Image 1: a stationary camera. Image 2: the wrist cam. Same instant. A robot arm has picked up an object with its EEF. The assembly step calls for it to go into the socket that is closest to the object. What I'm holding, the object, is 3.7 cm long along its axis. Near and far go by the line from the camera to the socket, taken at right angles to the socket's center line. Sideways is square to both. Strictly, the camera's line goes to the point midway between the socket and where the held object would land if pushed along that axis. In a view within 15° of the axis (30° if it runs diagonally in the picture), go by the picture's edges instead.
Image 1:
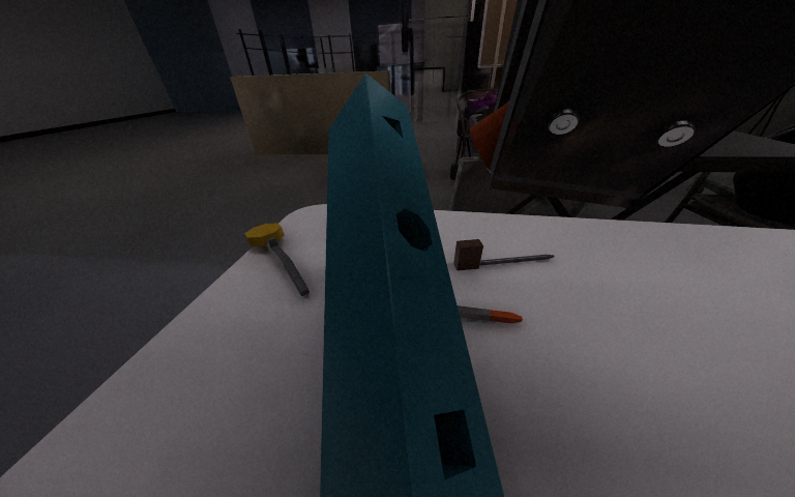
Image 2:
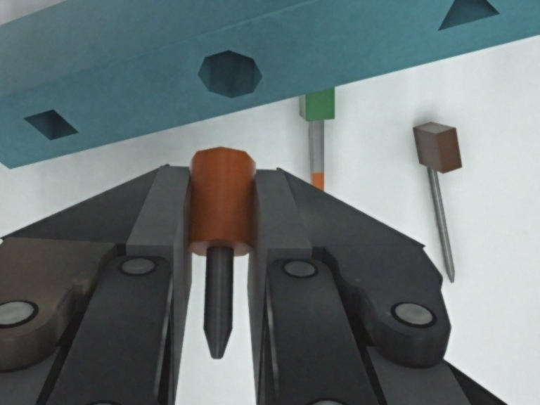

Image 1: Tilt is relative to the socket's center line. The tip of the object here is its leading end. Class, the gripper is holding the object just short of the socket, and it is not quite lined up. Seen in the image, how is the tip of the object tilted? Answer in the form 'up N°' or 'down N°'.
up 9°
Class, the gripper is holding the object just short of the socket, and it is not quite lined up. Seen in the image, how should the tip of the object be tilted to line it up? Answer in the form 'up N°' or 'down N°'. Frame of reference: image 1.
down 9°
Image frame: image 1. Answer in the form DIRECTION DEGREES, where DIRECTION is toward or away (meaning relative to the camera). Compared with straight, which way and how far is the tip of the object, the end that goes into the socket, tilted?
toward 5
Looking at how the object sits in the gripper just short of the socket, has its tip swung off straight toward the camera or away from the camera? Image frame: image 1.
Its tip has swung 5° toward the camera.
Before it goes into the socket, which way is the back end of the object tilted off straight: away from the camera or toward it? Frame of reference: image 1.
The back end is tilted 5° away from the camera.
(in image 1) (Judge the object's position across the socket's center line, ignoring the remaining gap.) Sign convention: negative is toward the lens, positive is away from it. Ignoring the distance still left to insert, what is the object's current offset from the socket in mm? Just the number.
-2
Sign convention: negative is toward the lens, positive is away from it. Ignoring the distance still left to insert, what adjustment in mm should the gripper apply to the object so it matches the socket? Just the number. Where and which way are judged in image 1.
2
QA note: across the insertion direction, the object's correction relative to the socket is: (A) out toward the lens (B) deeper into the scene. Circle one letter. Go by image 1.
B
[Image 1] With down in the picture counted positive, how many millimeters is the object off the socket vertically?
-5 mm
